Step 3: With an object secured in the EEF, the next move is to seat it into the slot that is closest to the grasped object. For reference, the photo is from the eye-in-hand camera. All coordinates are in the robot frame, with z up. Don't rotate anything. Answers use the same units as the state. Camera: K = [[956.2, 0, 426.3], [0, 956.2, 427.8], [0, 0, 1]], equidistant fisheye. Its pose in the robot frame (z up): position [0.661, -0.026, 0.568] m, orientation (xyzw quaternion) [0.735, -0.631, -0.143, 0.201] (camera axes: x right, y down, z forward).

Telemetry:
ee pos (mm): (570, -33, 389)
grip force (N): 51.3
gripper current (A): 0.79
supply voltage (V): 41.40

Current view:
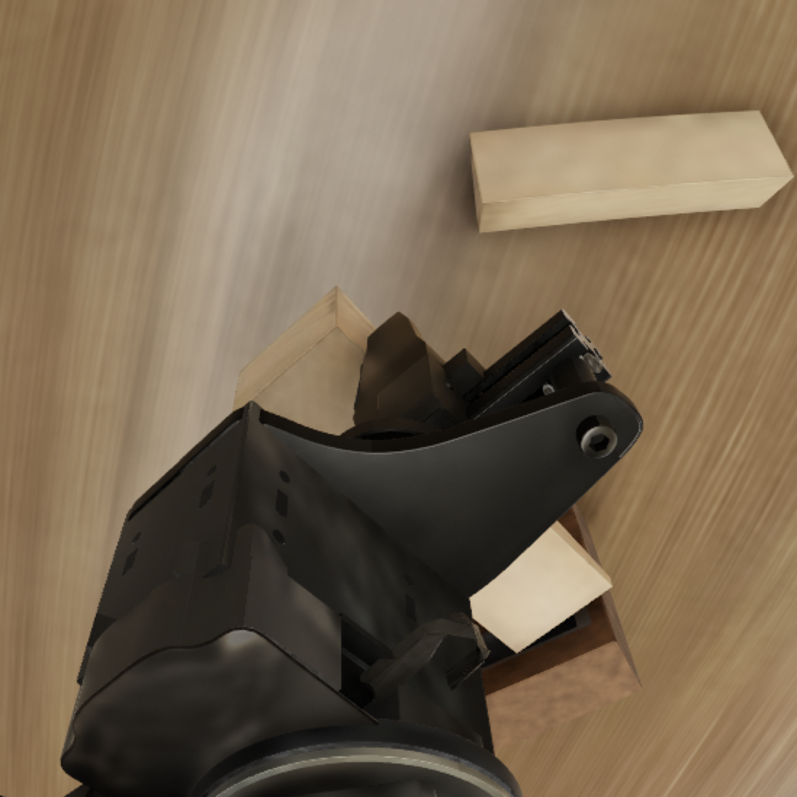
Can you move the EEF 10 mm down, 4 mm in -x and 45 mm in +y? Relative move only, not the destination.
(-4, 45, -10)
